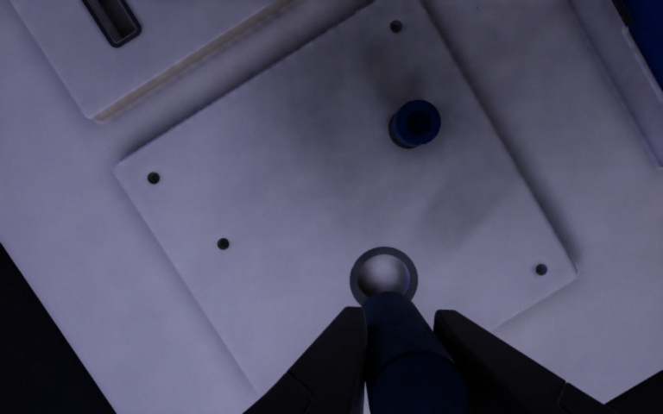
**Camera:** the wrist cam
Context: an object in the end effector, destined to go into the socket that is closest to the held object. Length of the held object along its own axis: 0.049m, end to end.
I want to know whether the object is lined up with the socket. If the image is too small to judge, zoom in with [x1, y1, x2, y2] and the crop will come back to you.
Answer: [270, 180, 490, 400]
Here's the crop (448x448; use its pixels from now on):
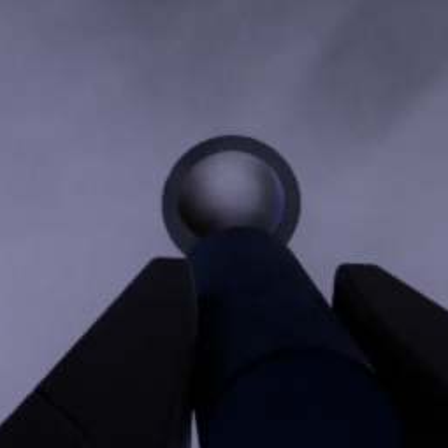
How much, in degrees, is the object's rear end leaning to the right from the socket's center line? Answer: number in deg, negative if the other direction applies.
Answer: -1
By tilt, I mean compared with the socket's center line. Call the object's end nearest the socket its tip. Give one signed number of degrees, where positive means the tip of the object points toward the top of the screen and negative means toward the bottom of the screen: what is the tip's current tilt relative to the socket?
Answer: -3
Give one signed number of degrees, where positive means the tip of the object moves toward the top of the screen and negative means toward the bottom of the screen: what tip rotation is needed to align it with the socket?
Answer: 3
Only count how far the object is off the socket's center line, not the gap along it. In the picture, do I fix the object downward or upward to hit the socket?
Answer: Fix it upward in the picture.
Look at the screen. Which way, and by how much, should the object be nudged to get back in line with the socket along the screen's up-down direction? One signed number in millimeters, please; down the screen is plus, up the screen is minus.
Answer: -3.5 mm
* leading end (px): (240, 288)
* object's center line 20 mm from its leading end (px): (259, 336)
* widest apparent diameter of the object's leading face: 127 px
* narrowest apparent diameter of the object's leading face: 125 px
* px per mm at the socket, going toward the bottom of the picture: 6.2
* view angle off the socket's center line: 14°
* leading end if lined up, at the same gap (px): (261, 261)
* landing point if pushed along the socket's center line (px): (214, 225)
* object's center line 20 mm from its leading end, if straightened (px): (264, 346)
